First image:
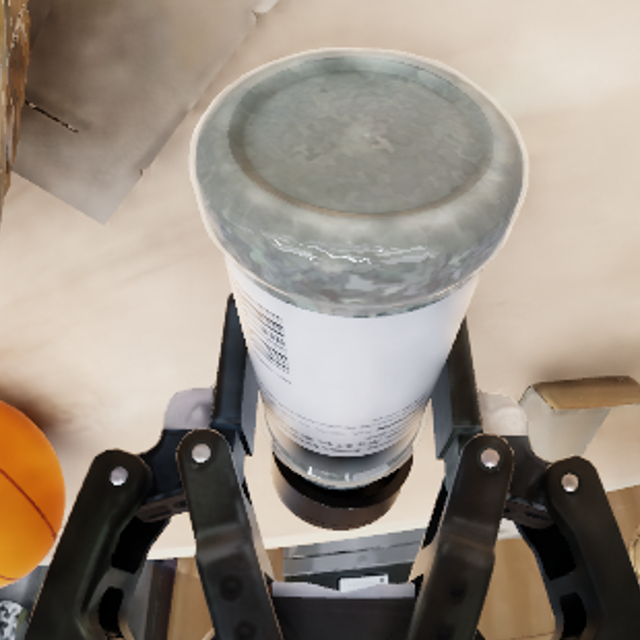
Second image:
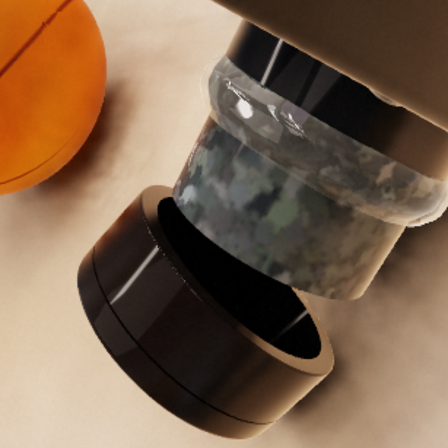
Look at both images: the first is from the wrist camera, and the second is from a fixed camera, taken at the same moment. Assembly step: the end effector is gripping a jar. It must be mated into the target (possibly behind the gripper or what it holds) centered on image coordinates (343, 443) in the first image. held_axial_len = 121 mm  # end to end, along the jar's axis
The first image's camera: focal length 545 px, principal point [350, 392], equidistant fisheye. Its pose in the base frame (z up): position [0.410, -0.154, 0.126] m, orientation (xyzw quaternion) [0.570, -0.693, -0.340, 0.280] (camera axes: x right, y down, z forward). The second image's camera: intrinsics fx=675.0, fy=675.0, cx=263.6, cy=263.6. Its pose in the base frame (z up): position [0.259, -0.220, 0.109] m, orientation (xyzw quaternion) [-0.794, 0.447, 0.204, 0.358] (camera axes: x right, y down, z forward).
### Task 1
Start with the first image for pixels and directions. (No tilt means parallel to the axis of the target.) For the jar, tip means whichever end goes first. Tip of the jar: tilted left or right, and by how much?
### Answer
Right by 3°

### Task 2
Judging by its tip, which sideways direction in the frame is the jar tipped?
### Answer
Right

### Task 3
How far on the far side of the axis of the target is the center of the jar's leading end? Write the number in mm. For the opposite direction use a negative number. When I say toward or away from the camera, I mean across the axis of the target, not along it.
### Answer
-0.5

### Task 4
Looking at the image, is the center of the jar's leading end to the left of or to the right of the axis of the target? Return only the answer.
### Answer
left

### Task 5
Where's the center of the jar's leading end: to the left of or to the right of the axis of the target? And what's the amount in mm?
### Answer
1.9 mm left

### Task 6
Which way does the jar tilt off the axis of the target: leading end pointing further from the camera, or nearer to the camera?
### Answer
further

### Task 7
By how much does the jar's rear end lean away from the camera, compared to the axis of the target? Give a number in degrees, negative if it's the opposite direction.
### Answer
-15

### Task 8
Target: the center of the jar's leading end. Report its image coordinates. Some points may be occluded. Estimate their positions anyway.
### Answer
[341, 429]

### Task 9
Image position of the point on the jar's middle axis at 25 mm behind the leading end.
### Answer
[343, 398]

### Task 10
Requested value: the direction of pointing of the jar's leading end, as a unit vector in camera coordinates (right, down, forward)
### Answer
[-0.04, 0.41, 0.91]

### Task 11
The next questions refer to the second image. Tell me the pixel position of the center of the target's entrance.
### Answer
[243, 274]

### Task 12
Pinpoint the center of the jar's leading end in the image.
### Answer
[270, 236]

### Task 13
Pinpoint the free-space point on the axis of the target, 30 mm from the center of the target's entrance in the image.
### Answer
[354, 162]

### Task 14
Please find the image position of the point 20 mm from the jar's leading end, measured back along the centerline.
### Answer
[322, 144]

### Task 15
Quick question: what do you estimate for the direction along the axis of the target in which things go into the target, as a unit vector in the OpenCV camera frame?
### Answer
[-0.68, 0.69, 0.26]

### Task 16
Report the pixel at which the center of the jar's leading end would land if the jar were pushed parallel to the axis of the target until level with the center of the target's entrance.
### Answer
[239, 268]

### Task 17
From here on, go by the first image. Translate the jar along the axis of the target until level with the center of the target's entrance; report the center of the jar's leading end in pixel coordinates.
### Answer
[338, 443]

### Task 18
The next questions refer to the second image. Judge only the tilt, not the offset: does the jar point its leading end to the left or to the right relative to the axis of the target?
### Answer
right

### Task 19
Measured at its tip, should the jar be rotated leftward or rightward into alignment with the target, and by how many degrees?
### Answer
Leftward, 14°

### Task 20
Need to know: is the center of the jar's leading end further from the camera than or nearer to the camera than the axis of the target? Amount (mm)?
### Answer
1.4 mm further
